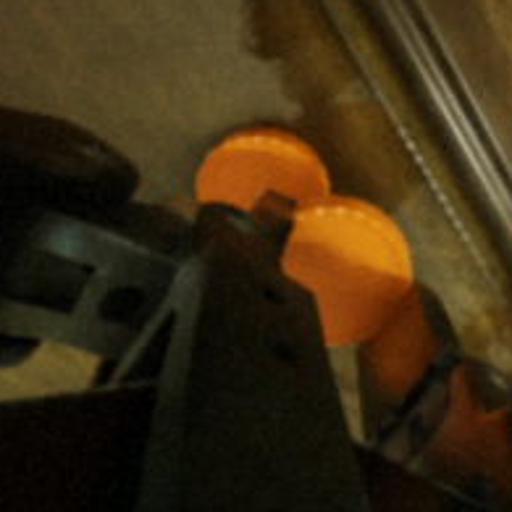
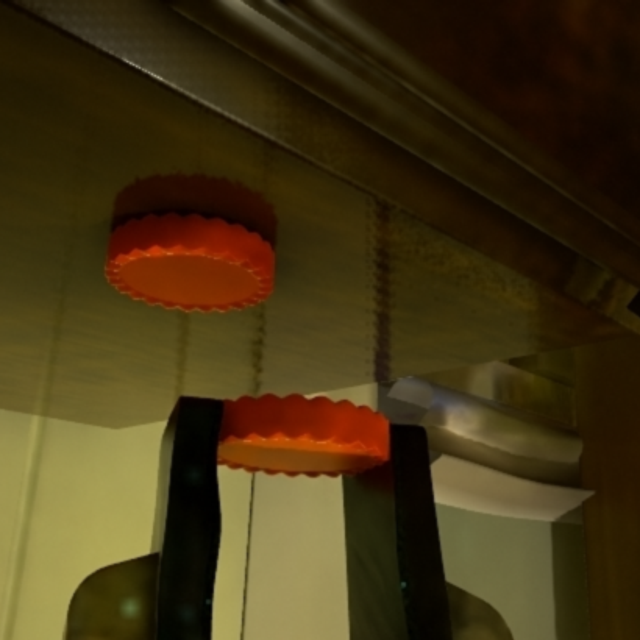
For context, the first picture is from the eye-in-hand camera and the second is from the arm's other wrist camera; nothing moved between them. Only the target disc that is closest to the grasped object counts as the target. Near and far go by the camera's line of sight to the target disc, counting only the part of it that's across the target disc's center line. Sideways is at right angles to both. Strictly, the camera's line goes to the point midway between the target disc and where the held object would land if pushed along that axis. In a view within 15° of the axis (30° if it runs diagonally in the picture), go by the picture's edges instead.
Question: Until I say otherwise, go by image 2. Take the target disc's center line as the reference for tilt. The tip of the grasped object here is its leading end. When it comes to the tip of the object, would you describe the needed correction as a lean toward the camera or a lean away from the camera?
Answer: Toward
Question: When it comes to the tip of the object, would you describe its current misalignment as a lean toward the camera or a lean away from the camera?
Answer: Away
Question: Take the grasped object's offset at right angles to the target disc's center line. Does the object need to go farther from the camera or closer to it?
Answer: Farther from the camera, by 3.7 mm.
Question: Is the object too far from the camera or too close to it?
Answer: Too close to the camera, by 3.7 mm.
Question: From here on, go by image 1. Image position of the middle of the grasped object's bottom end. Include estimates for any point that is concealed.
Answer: [335, 265]
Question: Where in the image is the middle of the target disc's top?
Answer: [261, 197]
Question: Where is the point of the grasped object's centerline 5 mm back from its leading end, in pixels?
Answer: [333, 275]
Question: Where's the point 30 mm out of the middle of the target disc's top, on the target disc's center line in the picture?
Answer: [229, 257]
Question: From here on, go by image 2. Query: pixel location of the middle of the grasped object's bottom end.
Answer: [293, 420]
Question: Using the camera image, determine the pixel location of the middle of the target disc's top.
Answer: [189, 284]
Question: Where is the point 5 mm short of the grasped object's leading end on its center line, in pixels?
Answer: [293, 449]
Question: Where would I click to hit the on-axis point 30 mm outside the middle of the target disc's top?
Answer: [173, 443]
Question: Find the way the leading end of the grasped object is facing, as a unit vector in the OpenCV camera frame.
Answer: [0.07, -0.93, 0.37]
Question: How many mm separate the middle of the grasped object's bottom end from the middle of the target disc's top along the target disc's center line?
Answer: 25.0 mm
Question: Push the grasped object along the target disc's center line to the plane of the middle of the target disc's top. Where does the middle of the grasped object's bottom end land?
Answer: [300, 285]
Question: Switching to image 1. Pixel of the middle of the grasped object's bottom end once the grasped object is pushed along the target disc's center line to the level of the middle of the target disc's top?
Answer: [345, 215]
